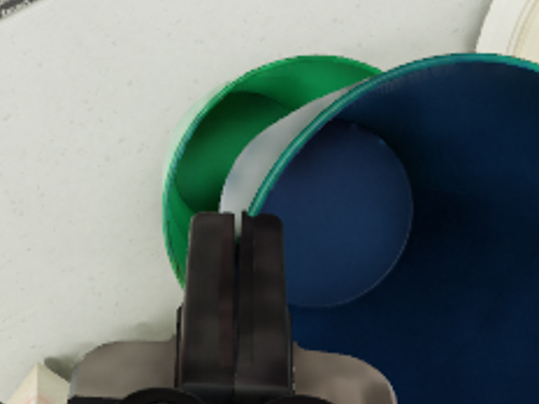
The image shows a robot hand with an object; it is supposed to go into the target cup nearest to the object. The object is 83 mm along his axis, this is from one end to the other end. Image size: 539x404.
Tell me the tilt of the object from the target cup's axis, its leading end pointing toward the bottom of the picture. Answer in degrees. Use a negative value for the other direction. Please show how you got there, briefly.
Leading end at (320, 213)
50 mm back along its center line: (395, 258)
If it were straight, that would be at (405, 267)
The difference has a component of 10.5 px toward the top of the picture
At about 4.92 px/mm, that's 10.5 / 4.92 = 2.1 mm
Its back end leans asin(2.1 / 50) = 2° that way, so its leading end points toward the bottom of the picture
So: 2
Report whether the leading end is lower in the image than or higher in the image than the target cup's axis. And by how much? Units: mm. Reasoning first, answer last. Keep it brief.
Leading end at (320, 213), target cup at (316, 210)
Gap along the axis ≈ 3.6 mm
Pushed straight in, it lands at (315, 210)
Its miss has a component of 0.2 px toward the top of the picture
Scale that way ≈ 3.84 px/mm
Offset = 0.2 / 3.84 = 0.1 mm
So: Higher, 0.1 mm
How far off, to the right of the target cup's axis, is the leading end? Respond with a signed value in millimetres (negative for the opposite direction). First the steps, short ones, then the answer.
Leading end at (320, 213), target cup at (316, 210)
Gap along the axis ≈ 3.6 mm
Pushed straight in, it lands at (315, 210)
Its miss has a component of 1.3 px to the left
Scale that way ≈ 3.74 px/mm
Offset = 1.3 / 3.74 = 0.3 mm
So: -0.3
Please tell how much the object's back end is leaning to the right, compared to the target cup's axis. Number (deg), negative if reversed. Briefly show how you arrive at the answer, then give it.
Leading end at (320, 213)
50 mm back along its center line: (395, 258)
If it were straight, that would be at (405, 267)
The difference has a component of 10.0 px to the left
At about 4.7 px/mm, that's 10.0 / 4.7 = 2.1 mm
Its back end leans asin(2.1 / 50) = 2° that way, so its leading end points to the right
So: -2
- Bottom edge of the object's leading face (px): (321, 311)
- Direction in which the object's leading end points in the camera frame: [-0.28, -0.08, 0.96]
